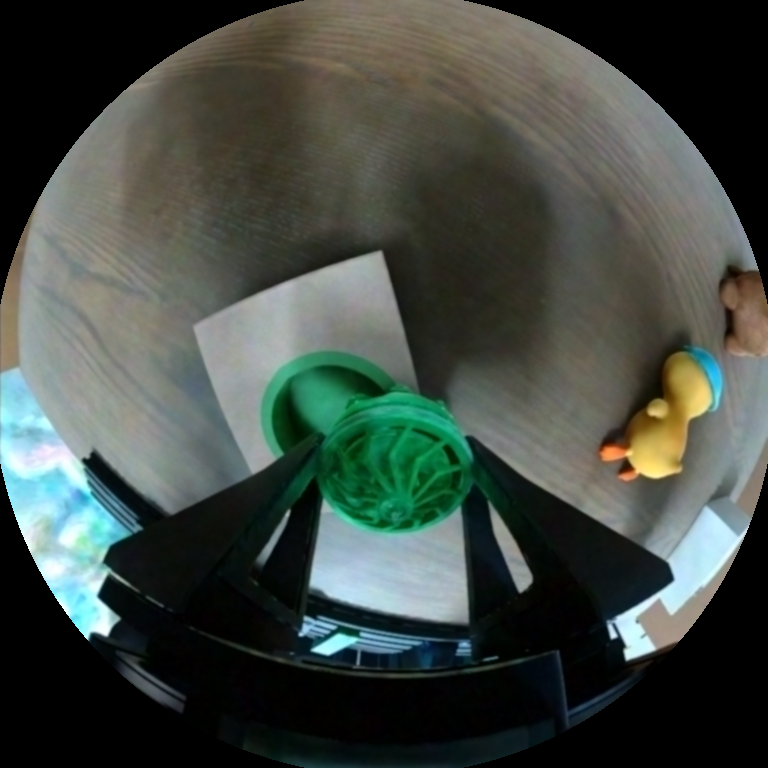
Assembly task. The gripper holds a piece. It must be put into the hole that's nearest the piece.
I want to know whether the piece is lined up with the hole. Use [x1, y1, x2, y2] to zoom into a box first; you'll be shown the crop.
[250, 220, 650, 620]
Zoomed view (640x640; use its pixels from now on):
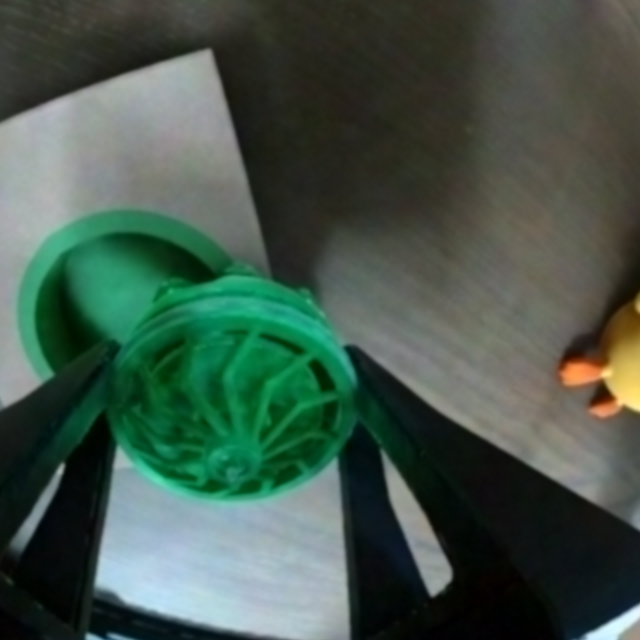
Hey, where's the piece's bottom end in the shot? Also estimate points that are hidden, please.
x=231, y=359
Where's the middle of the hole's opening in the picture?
x=131, y=335
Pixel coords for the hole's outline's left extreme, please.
x=33, y=310
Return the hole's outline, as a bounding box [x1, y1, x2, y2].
[34, 231, 238, 421]
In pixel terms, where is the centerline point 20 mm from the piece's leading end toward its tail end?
x=231, y=412
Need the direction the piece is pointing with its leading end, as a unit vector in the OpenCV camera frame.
[0.03, -0.33, 0.94]
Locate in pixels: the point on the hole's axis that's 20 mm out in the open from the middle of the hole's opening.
x=111, y=378
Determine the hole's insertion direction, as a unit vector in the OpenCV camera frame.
[0.03, -0.28, 0.96]
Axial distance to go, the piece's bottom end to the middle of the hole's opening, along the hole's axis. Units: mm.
2 mm
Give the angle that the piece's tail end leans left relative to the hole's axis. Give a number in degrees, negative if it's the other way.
-1
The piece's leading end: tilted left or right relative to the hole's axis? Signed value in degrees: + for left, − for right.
1
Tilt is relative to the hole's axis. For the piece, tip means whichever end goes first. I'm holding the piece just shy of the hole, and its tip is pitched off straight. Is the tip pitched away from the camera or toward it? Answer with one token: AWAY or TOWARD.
TOWARD
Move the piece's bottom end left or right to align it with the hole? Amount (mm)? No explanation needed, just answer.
25 mm left
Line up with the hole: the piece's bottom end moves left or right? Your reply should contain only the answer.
left
